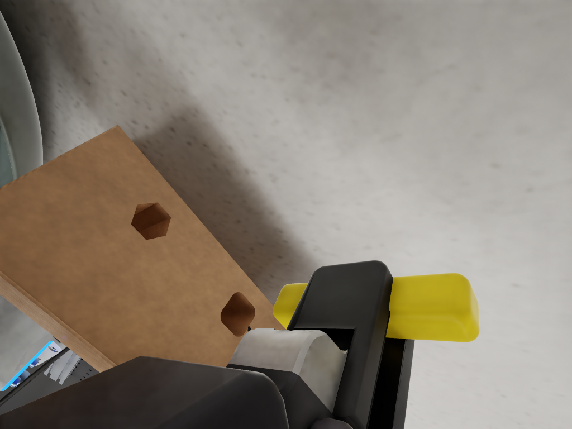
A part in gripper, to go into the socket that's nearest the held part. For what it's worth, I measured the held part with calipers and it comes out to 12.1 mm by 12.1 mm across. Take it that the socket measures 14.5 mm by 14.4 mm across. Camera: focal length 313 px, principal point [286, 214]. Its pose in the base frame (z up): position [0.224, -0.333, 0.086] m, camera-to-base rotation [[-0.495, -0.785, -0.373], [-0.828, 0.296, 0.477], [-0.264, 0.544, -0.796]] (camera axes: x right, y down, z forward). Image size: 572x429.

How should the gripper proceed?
Swing the part's rear end 5° toward the viewer, pivoting on its leading end. Roll it 5° clockwise, as seen from its rear end. Shift the part 2.0 mm toward the bottom of the picture and 8.2 mm away from the viewer. Then guide it straight in.
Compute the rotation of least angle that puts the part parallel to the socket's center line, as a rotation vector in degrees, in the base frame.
[-3, 1, 4]
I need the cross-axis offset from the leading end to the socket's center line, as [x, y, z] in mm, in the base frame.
[-7.5, -1.4, -3.6]
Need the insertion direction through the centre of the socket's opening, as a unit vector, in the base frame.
[-0.07, 0.97, -0.23]
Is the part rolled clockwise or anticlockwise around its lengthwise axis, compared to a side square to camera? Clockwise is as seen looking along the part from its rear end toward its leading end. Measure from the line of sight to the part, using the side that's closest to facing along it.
clockwise
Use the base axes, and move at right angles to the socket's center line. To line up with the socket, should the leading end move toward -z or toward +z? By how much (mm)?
3.6 mm -z
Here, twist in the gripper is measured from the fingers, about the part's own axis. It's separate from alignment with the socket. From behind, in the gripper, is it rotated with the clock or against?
against
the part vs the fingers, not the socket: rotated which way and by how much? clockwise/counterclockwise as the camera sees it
counterclockwise, 5°
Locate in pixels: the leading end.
[284, 307]
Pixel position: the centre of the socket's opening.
[238, 314]
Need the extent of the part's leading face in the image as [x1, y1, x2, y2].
[267, 282, 299, 334]
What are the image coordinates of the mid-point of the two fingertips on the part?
[364, 292]
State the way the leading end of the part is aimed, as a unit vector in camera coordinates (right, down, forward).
[-0.77, 0.19, 0.62]
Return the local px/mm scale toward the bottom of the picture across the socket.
2.6
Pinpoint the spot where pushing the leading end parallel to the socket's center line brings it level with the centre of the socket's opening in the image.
[221, 309]
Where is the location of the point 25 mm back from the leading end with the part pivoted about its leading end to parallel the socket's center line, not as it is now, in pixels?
[351, 306]
